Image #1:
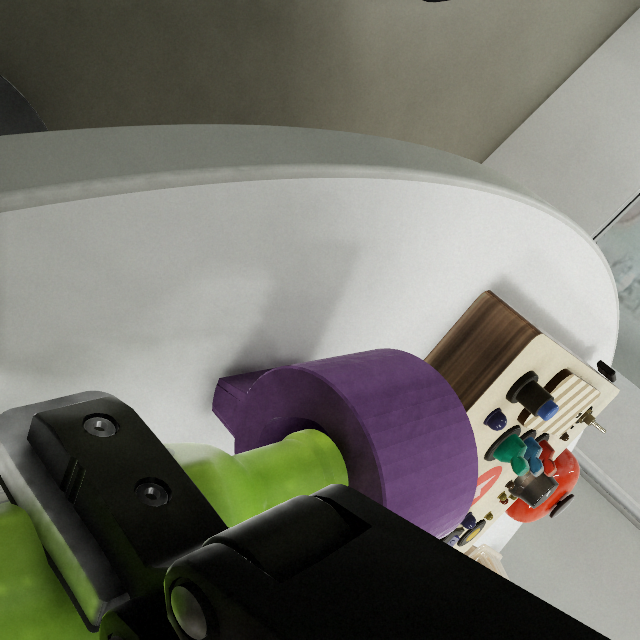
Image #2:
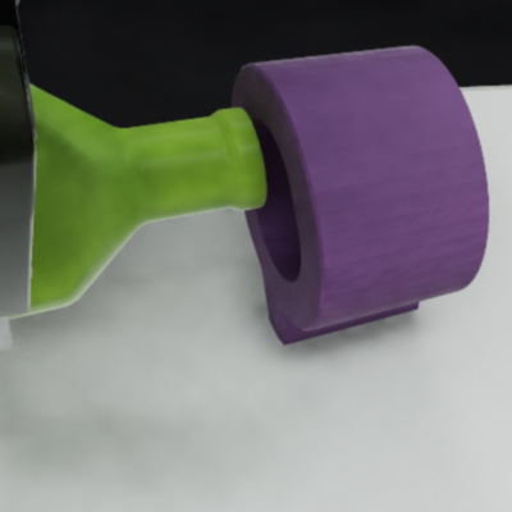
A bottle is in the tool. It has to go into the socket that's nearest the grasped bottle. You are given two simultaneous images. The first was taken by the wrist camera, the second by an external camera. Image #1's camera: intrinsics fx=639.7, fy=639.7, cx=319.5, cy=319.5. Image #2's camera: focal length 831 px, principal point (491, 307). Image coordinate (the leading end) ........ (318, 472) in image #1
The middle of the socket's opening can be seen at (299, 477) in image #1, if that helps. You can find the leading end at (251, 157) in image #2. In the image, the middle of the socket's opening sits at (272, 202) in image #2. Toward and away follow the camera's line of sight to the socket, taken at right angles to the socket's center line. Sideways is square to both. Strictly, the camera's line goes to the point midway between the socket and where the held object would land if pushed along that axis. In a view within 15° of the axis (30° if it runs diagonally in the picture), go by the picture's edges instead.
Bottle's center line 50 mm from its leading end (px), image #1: (121, 536)
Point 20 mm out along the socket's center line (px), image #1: (234, 500)
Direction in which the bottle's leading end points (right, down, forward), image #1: [0.73, -0.08, 0.68]
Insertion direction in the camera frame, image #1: [0.73, -0.09, 0.68]
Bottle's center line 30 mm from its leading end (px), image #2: (98, 182)
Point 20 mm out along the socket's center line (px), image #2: (175, 220)
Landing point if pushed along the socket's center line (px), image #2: (260, 156)
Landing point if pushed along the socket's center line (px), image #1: (323, 470)
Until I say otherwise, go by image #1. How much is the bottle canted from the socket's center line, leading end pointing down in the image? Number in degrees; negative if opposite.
0.8
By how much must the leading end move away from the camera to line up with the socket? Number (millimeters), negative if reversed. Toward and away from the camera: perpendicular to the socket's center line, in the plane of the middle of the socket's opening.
10.0
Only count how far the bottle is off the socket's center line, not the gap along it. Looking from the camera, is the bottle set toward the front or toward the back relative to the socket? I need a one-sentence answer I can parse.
It is set toward the front.
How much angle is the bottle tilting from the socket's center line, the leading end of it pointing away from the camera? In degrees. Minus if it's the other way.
0.0
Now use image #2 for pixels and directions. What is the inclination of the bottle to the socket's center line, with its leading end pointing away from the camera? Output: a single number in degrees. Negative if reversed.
-0.7
